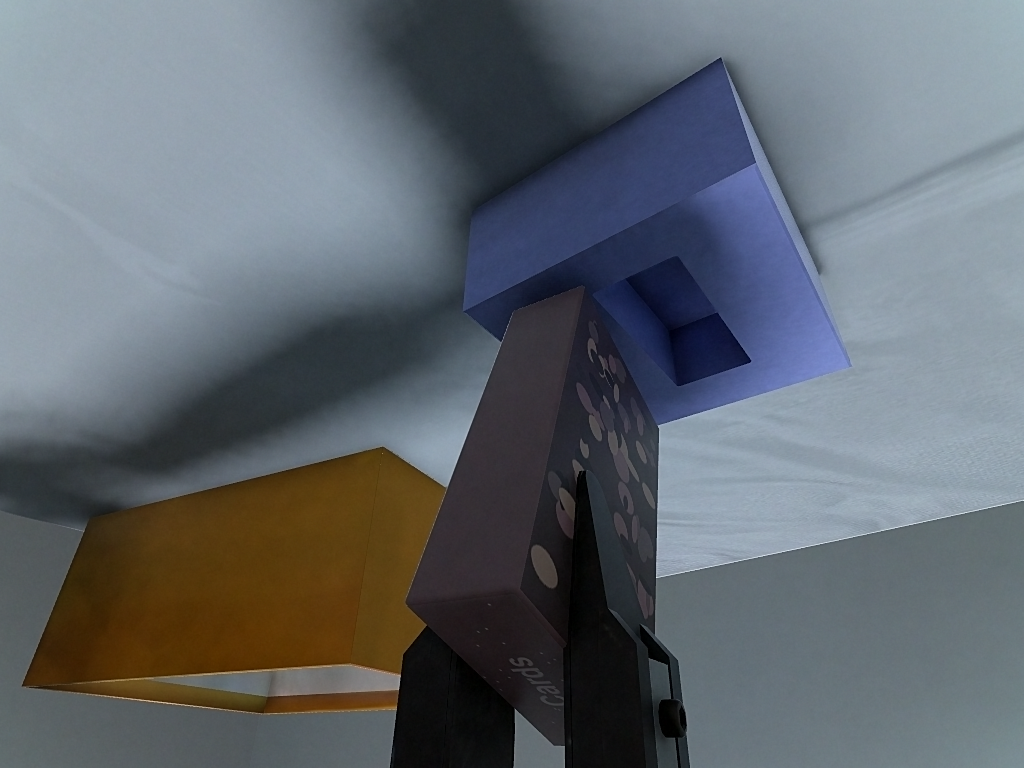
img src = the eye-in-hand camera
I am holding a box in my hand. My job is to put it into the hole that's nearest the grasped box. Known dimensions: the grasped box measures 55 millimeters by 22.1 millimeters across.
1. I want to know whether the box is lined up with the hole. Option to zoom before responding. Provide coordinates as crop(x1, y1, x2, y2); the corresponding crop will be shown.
crop(170, 138, 800, 768)
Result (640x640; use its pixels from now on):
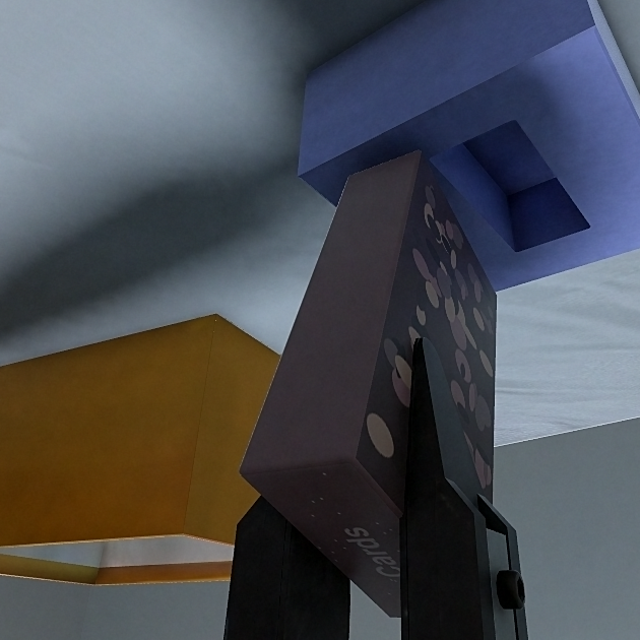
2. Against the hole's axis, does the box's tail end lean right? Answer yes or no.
no
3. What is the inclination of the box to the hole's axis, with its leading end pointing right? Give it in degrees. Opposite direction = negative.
6.4
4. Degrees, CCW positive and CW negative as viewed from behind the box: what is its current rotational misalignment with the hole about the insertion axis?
-5.9°
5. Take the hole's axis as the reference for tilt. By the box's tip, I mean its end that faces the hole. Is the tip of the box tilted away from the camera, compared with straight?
Yes
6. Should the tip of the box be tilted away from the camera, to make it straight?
No
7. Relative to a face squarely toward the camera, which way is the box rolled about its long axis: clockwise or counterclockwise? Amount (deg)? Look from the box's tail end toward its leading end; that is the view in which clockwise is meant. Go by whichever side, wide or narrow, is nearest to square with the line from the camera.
counterclockwise, 32.0°
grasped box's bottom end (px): (426, 238)
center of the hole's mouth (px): (515, 195)
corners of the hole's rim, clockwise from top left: (427, 158), (514, 118), (591, 227), (516, 252)
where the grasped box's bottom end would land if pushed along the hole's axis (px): (423, 197)
